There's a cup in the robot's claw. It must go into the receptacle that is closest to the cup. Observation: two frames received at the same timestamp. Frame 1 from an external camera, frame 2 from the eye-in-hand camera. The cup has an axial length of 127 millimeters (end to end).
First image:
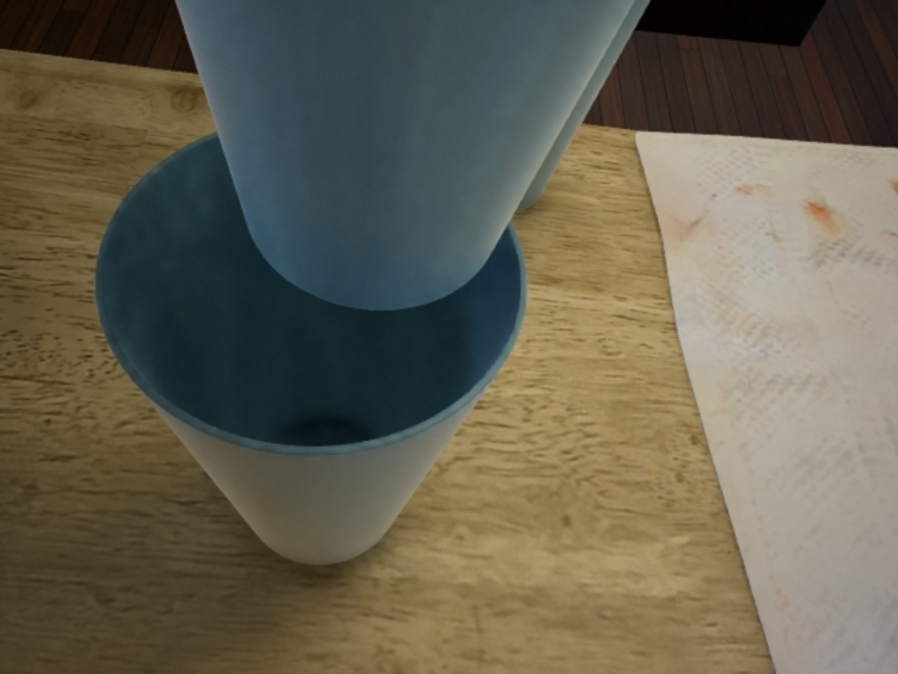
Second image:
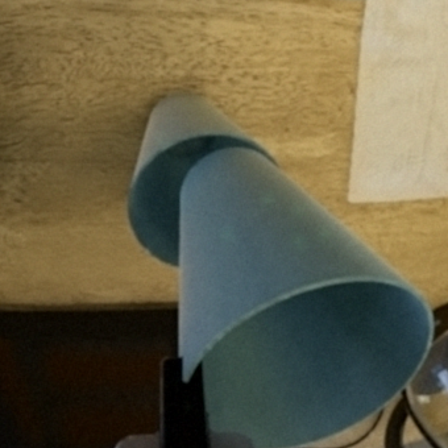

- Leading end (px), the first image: [373, 213]
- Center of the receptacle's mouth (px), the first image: [320, 259]
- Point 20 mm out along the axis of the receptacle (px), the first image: [319, 191]
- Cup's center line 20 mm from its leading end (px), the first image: [381, 143]
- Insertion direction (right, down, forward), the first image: [-0.13, 0.54, 0.83]
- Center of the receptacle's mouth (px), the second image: [208, 207]
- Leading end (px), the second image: [229, 191]
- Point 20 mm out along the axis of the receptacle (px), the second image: [215, 227]
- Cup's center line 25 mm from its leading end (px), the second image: [241, 216]
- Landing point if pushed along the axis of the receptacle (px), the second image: [228, 188]
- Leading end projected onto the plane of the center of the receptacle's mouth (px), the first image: [373, 223]
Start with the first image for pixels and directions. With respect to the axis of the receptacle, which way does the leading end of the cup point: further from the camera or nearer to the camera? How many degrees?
0°
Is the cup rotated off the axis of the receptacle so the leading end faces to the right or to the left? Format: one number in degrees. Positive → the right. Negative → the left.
-1
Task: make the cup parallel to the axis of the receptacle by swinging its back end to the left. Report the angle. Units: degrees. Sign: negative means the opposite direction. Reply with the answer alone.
1
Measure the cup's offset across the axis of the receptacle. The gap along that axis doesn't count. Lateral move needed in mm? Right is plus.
-11 mm
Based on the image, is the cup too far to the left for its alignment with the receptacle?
No
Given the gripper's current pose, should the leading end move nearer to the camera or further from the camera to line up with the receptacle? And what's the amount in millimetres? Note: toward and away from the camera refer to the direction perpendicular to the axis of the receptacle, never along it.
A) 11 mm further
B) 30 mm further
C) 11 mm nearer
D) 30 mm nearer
C
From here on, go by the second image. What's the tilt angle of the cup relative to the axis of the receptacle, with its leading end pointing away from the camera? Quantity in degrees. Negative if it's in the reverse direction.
0
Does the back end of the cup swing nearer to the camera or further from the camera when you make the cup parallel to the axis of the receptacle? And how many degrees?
0°
